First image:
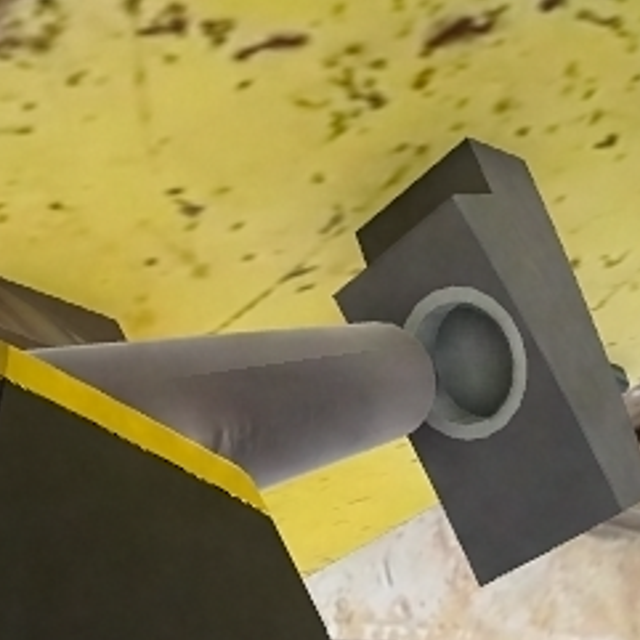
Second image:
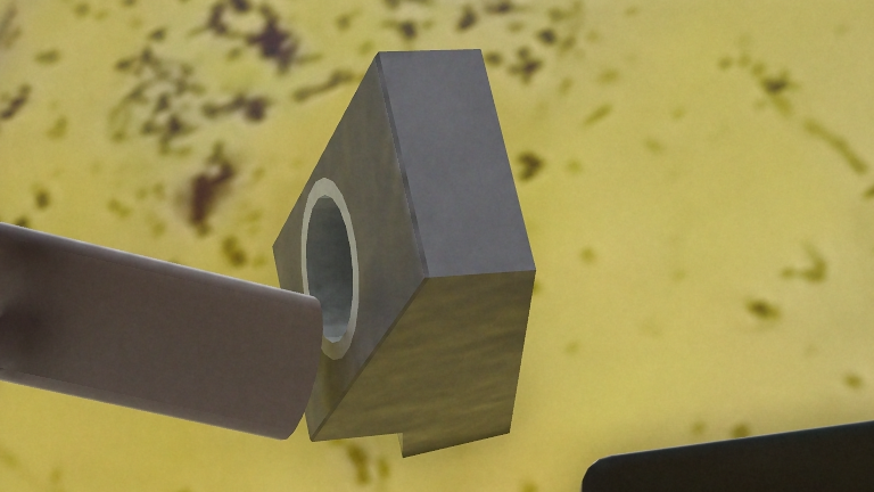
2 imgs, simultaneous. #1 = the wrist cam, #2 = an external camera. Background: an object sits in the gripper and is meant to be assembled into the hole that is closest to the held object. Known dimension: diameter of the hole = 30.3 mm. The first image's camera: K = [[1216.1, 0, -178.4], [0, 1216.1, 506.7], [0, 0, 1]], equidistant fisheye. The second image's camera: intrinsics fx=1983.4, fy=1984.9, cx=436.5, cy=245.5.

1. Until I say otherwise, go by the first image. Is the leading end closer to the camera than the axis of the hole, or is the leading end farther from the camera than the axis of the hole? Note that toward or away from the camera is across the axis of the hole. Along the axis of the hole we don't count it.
farther
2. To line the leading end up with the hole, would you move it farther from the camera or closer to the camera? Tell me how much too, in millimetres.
20 mm closer
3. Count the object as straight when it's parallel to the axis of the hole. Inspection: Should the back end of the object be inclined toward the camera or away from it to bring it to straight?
The back end should be inclined 17° away from the camera.
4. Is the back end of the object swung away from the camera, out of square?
No
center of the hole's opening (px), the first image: [461, 363]
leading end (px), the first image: [379, 382]
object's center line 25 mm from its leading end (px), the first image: [348, 388]
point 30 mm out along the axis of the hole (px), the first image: [397, 378]
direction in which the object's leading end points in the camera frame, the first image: [0.69, -0.15, 0.71]
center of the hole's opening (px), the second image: [328, 268]
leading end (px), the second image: [297, 368]
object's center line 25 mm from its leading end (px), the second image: [179, 341]
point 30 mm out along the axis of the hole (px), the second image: [186, 278]
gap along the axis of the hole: 9 mm
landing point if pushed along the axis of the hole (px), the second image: [338, 364]
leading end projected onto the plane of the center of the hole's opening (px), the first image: [398, 377]
